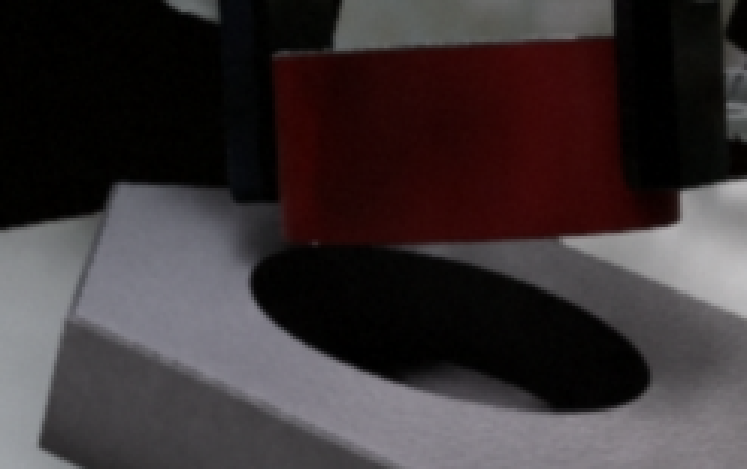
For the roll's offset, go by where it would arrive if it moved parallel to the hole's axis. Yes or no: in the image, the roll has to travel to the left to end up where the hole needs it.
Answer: Yes
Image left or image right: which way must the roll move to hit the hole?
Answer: Image left
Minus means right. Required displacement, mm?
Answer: 1.0 mm
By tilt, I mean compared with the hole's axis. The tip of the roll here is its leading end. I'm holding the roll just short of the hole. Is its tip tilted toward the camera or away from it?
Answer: Toward the camera.
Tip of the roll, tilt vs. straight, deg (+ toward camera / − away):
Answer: 14°
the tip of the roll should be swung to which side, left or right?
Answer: left
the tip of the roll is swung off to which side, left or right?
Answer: right
